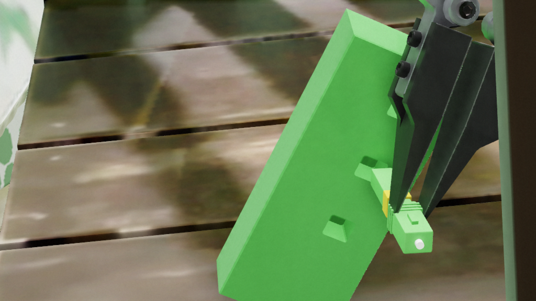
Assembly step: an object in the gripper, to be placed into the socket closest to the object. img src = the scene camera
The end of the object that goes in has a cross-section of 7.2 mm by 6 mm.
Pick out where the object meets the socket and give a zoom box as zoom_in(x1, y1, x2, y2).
zoom_in(330, 120, 430, 220)
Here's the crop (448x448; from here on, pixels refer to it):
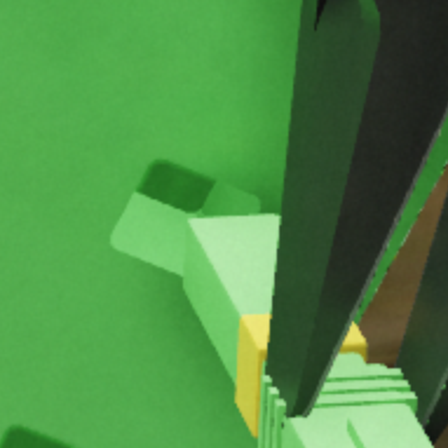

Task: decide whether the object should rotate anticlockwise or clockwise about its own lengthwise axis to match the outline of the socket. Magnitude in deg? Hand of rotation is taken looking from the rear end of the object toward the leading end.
clockwise, 24 degrees

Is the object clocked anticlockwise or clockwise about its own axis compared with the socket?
anticlockwise

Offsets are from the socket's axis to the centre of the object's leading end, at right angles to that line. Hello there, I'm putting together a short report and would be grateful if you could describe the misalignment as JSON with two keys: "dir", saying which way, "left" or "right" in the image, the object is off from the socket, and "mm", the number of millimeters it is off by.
{"dir": "right", "mm": 3}

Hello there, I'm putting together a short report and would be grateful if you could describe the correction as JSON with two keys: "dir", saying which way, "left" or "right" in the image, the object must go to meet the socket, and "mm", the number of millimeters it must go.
{"dir": "left", "mm": 3}

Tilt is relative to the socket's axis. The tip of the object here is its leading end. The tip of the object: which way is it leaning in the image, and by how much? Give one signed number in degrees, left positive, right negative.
6°

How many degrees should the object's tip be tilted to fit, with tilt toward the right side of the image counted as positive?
6°

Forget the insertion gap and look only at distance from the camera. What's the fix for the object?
Move it toward the camera.

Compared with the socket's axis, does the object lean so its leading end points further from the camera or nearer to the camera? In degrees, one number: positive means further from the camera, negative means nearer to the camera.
1

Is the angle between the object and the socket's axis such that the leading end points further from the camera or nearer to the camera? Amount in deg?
further, 1 degree

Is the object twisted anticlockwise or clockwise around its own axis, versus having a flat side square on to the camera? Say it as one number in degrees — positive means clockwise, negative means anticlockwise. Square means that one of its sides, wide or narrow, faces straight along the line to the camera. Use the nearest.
29

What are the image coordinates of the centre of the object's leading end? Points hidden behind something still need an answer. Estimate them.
[230, 250]

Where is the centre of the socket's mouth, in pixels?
[185, 222]

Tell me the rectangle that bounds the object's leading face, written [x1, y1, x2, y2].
[180, 210, 280, 290]

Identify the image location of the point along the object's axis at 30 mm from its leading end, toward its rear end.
[327, 424]

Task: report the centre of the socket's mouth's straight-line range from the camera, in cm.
55.7 cm

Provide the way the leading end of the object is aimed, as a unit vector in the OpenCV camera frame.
[-0.16, -0.39, 0.91]

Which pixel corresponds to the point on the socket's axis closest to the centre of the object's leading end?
[189, 236]

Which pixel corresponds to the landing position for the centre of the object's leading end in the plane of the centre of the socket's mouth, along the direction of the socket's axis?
[226, 236]
